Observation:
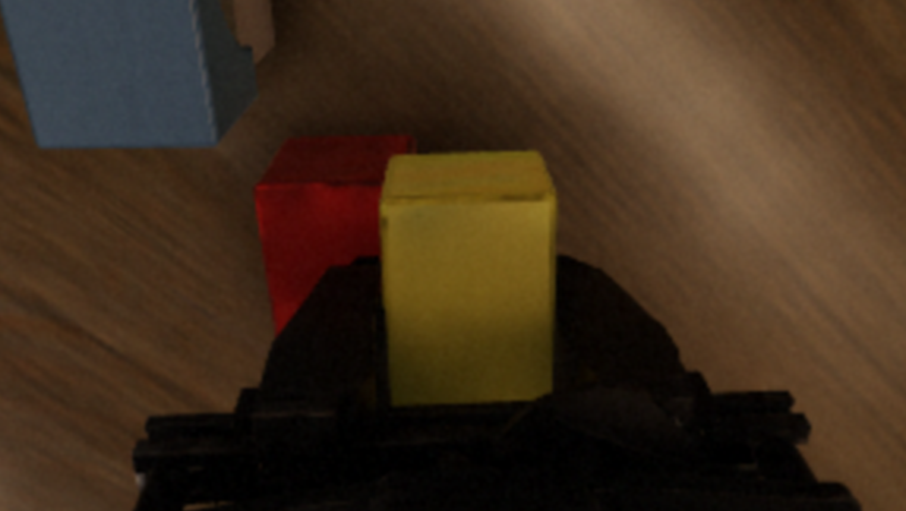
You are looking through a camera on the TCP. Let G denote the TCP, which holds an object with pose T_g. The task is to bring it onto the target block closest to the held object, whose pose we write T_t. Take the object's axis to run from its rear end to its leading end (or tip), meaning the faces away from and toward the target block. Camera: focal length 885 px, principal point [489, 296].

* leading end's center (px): [465, 297]
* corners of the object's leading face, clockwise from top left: [385, 152], [541, 149], [535, 422], [399, 427]
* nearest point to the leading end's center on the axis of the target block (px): [336, 333]
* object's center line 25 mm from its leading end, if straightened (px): [463, 362]
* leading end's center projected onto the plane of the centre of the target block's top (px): [466, 280]
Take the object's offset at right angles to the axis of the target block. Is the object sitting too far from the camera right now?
No
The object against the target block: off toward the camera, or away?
toward the camera
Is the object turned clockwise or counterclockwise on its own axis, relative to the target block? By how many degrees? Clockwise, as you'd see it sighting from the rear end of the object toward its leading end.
clockwise, 1 deg
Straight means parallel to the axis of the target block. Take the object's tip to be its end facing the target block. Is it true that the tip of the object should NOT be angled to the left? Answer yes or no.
yes
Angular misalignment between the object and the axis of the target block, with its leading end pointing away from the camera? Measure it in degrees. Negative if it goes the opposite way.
5
